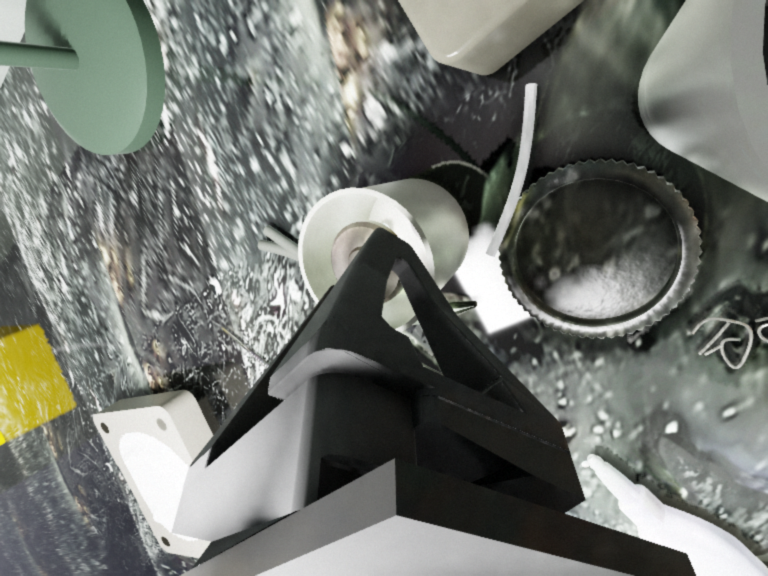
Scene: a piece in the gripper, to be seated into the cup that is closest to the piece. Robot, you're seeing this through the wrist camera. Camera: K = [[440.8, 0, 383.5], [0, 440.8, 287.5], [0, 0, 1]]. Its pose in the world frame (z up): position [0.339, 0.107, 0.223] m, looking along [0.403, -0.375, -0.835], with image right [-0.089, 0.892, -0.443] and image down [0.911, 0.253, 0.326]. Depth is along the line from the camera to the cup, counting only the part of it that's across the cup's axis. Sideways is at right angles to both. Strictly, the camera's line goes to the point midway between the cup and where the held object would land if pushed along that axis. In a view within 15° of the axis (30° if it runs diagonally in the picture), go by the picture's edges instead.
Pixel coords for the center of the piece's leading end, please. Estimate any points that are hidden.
(372, 261)
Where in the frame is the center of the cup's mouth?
(361, 266)
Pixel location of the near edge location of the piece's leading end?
(403, 242)
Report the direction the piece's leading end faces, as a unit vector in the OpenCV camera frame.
[0.47, -0.31, 0.83]
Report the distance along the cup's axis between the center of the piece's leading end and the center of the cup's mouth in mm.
5.1 mm
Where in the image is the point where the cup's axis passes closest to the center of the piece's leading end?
(355, 270)
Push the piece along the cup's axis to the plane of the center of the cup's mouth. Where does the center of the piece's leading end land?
(378, 257)
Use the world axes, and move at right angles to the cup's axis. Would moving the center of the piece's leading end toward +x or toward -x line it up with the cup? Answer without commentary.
+x
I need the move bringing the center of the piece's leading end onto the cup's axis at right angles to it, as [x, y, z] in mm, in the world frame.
[5.2, -6.8, 0.0]
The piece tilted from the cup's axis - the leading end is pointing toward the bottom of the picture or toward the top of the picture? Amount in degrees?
down, 2 deg
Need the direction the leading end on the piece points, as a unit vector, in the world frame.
[0.01, 0.03, -1.00]
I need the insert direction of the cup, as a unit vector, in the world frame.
[0.00, 0.00, -1.00]
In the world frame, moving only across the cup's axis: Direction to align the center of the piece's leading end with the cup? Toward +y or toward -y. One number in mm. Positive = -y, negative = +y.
6.8
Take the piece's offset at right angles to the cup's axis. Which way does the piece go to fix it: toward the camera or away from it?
Away from the camera, 8.6 mm.
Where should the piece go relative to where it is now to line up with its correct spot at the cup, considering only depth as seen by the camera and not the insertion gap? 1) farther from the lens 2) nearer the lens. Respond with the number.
1
